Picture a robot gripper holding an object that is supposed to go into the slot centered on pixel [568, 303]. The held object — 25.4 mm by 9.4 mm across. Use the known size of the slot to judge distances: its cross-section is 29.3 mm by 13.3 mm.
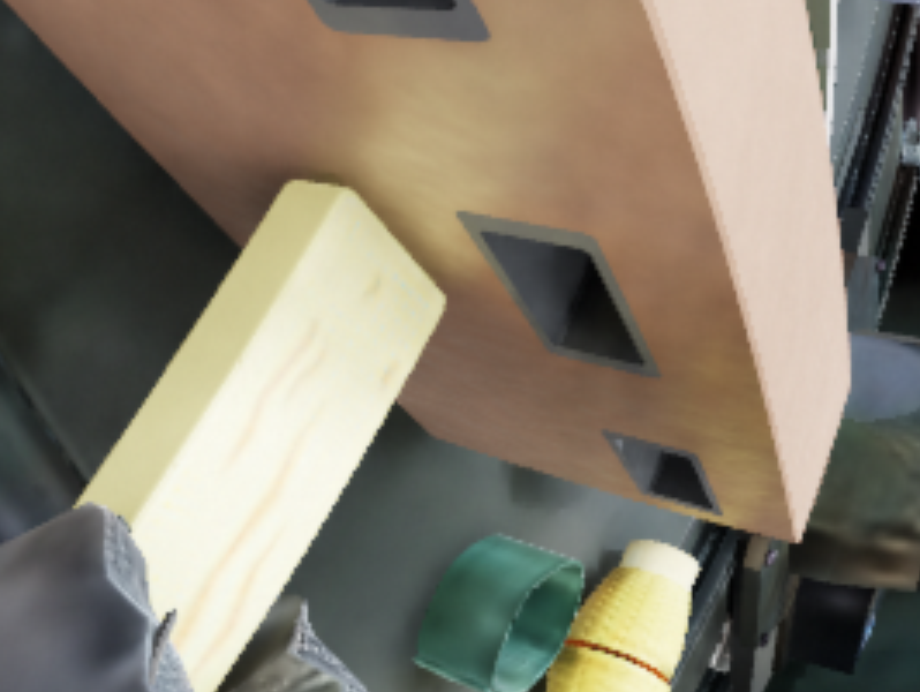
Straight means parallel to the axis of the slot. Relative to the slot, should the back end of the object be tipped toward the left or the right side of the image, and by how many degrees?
Toward the right side, 2 degrees
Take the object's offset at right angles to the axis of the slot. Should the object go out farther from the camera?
No
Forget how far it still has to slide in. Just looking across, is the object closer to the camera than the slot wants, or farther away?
farther away
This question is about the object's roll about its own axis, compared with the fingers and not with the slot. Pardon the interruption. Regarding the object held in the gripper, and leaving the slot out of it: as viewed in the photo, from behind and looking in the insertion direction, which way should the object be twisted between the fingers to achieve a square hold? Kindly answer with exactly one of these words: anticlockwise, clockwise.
clockwise
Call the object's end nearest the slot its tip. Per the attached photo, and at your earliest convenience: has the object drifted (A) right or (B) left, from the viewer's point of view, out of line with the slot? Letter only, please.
B
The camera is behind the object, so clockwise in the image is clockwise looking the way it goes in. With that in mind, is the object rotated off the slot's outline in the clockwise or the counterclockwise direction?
It's rotated off in the counterclockwise direction.
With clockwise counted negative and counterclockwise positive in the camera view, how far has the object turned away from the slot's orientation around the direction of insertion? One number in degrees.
+6°
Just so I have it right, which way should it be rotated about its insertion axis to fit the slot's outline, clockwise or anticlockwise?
Clockwise
